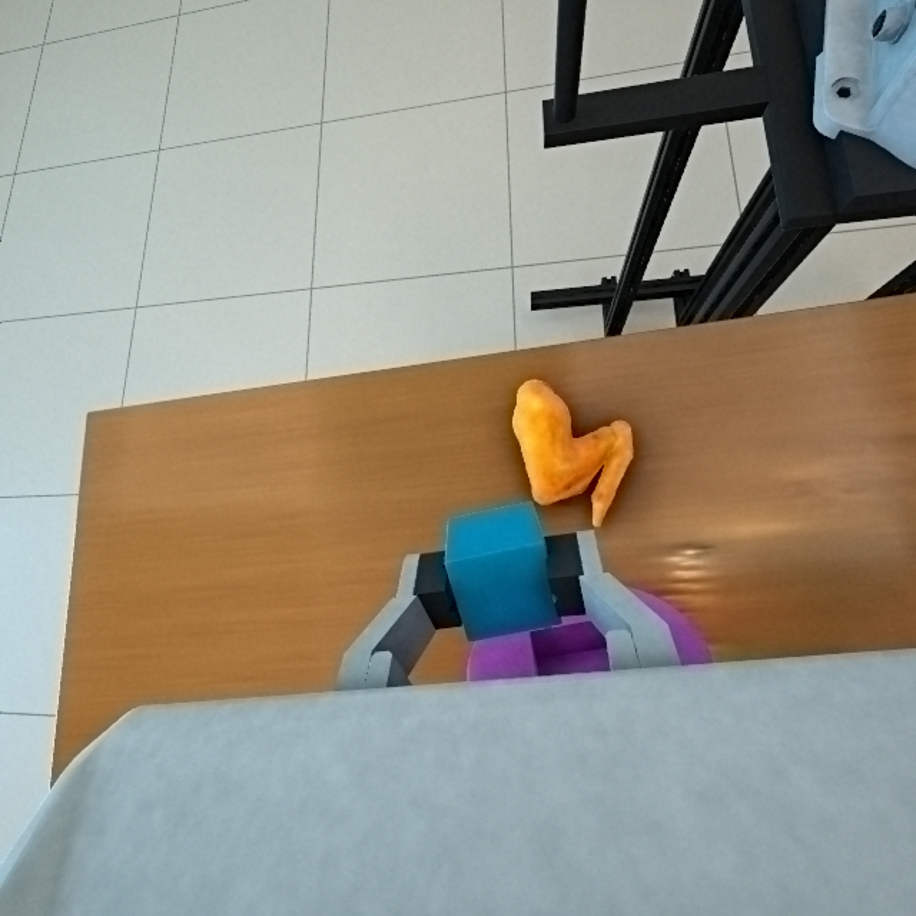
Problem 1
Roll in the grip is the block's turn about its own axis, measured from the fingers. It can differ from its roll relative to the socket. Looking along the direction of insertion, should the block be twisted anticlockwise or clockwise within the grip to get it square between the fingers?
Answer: clockwise

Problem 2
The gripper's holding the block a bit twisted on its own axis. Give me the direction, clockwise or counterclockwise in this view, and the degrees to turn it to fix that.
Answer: Clockwise, 7°

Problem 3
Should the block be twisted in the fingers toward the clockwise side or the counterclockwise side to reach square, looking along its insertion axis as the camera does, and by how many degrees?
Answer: the clockwise side, 7 degrees

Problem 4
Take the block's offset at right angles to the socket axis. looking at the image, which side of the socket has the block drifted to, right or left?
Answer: left

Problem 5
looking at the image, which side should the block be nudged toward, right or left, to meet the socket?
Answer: right

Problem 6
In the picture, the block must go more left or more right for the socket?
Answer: More right

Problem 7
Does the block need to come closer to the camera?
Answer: No.

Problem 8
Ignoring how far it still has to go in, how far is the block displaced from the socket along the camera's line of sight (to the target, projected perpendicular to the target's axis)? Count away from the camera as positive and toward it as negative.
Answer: -2 mm

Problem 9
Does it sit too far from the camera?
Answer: No.
